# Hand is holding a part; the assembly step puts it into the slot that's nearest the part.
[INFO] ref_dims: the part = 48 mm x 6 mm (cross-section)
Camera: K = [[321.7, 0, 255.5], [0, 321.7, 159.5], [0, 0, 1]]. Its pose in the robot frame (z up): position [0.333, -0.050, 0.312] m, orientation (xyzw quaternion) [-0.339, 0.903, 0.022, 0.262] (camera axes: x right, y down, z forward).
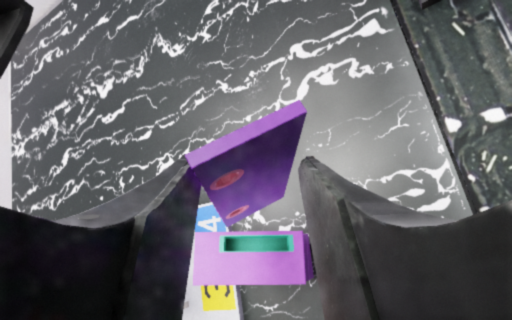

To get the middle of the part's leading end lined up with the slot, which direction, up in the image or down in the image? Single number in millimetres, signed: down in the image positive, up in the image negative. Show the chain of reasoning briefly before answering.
Leading end at (253, 208), slot at (256, 243)
Gap along the axis ≈ 38.5 mm
Pushed straight in, it lands at (254, 218)
Its miss has a component of 25.3 px up in the image
Scale that way ≈ 1.2 px/mm
Offset = 25.3 / 1.2 = 21.1 mm
=> 21.1

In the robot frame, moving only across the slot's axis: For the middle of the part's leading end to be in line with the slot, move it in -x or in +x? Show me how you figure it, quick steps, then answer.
Move right ≈ 1.6 mm, along [-0.64, -0.60, -0.48]
Move down in the image ≈ 21.1 mm, along [-0.75, 0.64, 0.18]
x: 1.6 × -0.64 + 21.1 × -0.75 = -16.8 mm
=> -x

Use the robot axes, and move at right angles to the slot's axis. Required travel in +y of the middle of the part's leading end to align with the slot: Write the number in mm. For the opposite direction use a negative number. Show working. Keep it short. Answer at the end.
Move right ≈ 1.6 mm, along [-0.64, -0.60, -0.48]
Move down in the image ≈ 21.1 mm, along [-0.75, 0.64, 0.18]
y: 1.6 × -0.6 + 21.1 × 0.64 = 12.5 mm
=> 12.5

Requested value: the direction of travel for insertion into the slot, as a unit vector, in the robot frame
[0.20, 0.47, -0.86]

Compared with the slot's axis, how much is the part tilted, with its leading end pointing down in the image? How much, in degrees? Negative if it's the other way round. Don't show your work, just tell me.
0

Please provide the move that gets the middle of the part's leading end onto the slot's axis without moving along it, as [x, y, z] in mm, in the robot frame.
[-16.8, 12.6, 2.9]

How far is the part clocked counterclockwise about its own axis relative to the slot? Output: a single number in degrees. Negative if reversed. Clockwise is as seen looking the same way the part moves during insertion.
28
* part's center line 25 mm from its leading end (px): (253, 200)
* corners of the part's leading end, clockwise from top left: (223, 220), (279, 190), (283, 197), (226, 227)
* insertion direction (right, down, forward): [0.01, 0.35, 0.94]
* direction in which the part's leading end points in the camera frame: [0.01, 0.36, 0.93]
